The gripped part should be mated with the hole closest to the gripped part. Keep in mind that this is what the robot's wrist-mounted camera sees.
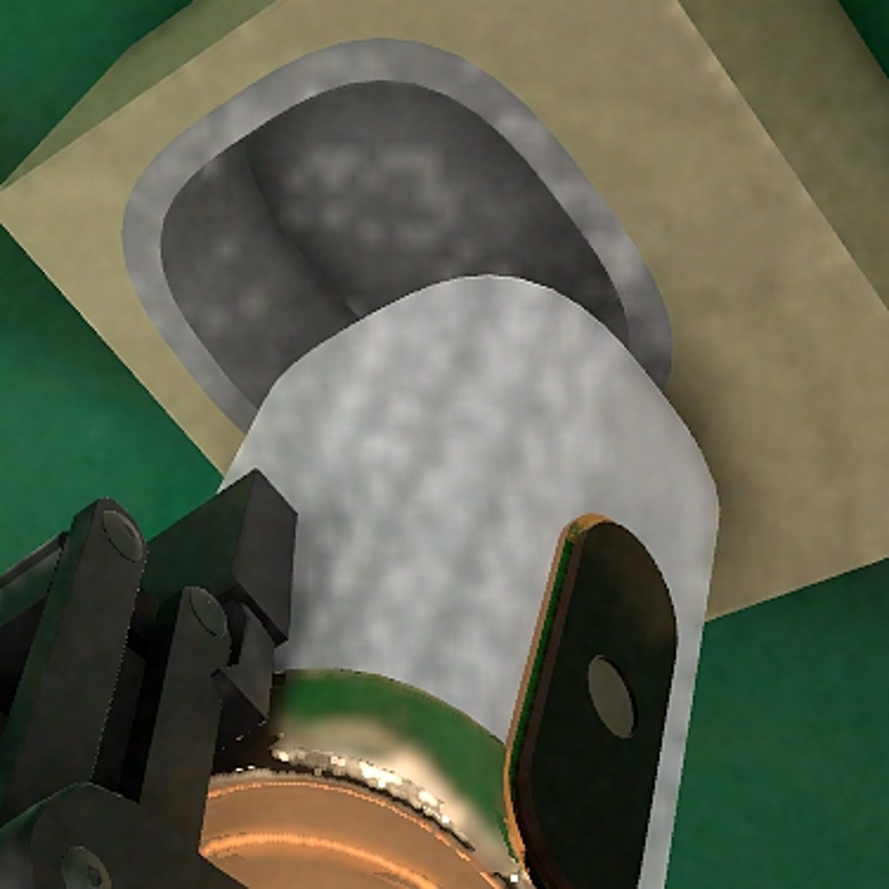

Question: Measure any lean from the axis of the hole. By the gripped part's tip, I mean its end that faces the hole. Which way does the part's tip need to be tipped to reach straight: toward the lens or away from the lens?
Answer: Toward the lens, by 1.9°.

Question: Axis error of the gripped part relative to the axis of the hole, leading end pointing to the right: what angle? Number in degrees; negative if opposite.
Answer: -2.3

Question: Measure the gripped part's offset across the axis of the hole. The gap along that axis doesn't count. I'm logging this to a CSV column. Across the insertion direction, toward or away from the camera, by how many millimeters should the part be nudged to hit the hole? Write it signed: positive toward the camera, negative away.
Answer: 14

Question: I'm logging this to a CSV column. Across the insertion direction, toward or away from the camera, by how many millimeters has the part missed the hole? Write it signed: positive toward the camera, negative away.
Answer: -14
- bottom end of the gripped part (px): [488, 464]
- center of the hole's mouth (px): [388, 302]
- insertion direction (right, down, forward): [0.29, -0.58, 0.76]
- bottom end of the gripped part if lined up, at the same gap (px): [383, 310]
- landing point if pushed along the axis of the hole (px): [491, 455]
